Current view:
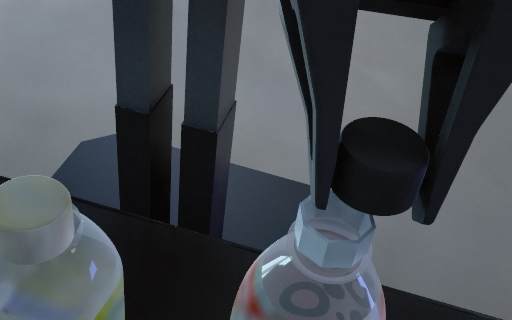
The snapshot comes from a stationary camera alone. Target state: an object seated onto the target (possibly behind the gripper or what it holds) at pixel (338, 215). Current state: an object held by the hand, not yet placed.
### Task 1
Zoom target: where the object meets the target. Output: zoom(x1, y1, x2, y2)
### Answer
zoom(230, 90, 460, 320)
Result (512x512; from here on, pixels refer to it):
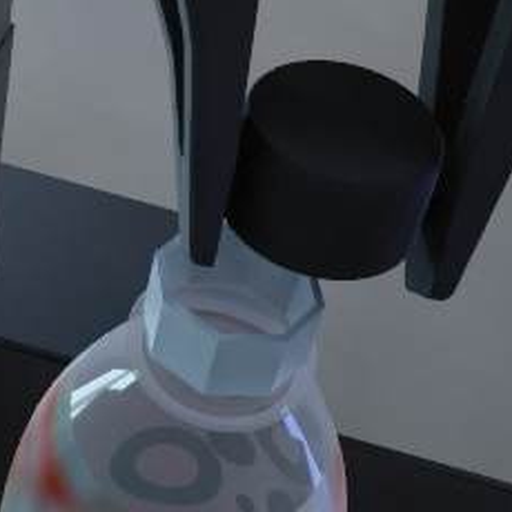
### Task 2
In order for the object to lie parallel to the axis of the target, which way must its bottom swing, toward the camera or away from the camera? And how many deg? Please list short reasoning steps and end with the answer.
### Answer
If it were straight, the object would be seen about 50° from end-on
It's seen about 54° from end-on
Its top leans 54 - 50 = 4° away from the camera, so its bottom points toward the camera
Answer: 4° away
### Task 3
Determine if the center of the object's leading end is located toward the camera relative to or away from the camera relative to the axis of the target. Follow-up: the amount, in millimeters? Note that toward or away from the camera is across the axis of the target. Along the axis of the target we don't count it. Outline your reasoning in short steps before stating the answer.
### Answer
Bottom at (317, 206), target at (240, 278)
Gap along the axis ≈ 15.6 mm
Pushed straight on, it lands at (294, 278)
Its miss has a component of 16.0 px away from the camera
Scale that way ≈ 4.42 px/mm
Offset = 16.0 / 4.42 = 3.6 mm
Answer: 3.6 mm away
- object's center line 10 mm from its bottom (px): (333, 153)
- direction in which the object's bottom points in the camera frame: [-0.12, 0.79, 0.60]
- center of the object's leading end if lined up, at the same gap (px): (260, 206)
